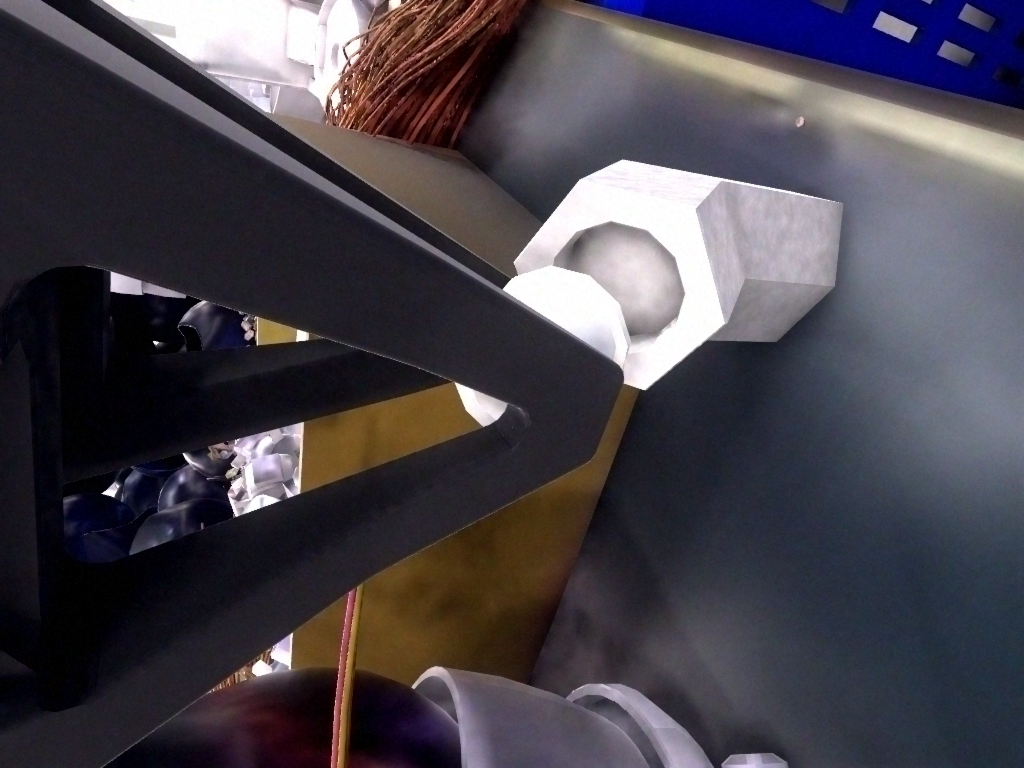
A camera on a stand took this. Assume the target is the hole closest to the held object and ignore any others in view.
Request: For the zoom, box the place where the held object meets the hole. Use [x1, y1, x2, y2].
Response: [420, 160, 750, 490]
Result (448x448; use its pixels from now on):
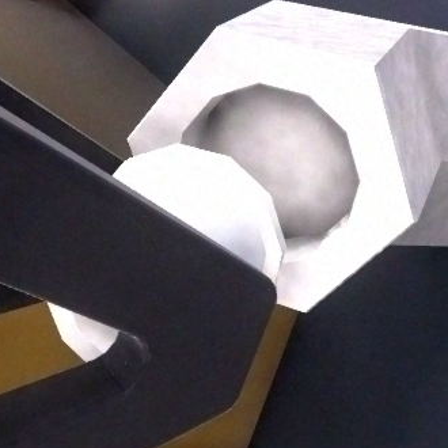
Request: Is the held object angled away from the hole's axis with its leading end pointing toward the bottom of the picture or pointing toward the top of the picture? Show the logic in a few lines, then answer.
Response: Leading end at (185, 243)
10 mm back along its center line: (158, 274)
If it were straight, that would be at (152, 277)
The difference has a component of 3.5 px toward the top of the picture
At about 8.26 px/mm, that's 3.5 / 8.26 = 0.4 mm
Its back end leans asin(0.4 / 10) = 2° that way, so its leading end points toward the bottom of the picture
=> down
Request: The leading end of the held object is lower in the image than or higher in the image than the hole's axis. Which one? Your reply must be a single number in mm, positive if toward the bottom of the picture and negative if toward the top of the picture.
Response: 3.2
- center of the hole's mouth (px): (262, 179)
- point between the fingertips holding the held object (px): (184, 278)
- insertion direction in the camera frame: [0.42, -0.43, 0.80]
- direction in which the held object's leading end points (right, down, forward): [0.36, -0.40, 0.84]
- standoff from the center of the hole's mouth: 17.0 mm
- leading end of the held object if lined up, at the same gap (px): (220, 223)
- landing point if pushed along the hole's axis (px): (231, 197)
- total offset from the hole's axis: 5.3 mm
